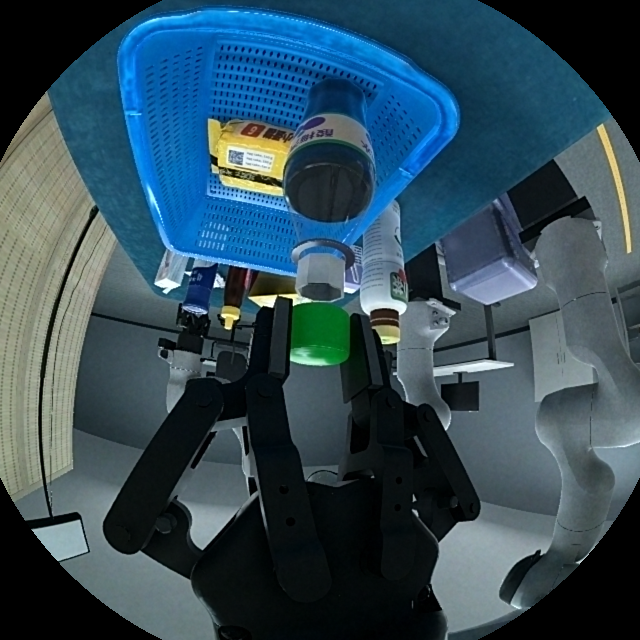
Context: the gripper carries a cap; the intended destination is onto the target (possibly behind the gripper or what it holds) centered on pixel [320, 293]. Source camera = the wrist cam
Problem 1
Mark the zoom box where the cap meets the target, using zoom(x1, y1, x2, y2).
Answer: zoom(250, 260, 370, 380)
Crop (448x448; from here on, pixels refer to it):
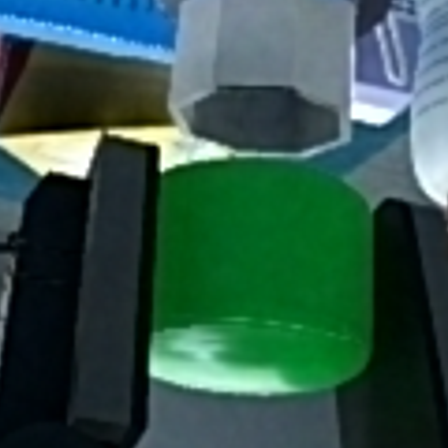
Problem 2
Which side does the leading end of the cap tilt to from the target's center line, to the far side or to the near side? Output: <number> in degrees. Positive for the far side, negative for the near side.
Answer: 8.9
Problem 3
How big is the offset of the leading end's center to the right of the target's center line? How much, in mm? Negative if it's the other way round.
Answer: -0.4
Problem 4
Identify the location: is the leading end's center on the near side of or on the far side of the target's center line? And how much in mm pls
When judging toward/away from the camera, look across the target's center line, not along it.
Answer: 1.7 mm to the near side
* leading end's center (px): (250, 218)
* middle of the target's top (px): (261, 124)
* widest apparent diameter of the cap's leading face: 244 px
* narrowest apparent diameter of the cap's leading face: 108 px
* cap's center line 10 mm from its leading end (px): (245, 292)
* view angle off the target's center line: 67.0°
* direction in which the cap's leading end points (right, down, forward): [0.05, -0.90, 0.43]
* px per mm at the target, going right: 7.6
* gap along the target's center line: 13.6 mm
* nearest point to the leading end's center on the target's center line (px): (253, 222)
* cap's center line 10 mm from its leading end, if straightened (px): (244, 295)
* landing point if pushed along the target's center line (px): (258, 119)
